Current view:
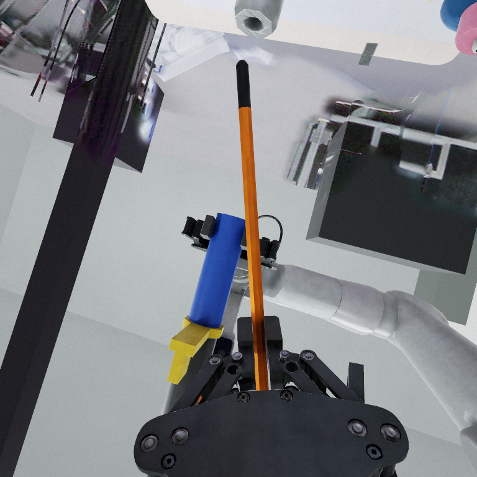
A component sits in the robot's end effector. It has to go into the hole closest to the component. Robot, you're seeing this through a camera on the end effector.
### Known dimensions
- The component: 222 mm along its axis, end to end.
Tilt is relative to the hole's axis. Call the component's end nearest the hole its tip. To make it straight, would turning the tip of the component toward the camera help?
Yes

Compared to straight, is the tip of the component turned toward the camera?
No
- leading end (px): (241, 61)
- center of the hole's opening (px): (253, 25)
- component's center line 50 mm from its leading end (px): (247, 149)
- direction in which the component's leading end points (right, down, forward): [-0.06, -1.00, 0.04]
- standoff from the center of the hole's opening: 22.0 mm
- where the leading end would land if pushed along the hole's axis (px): (252, 24)
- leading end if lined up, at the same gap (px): (243, 62)
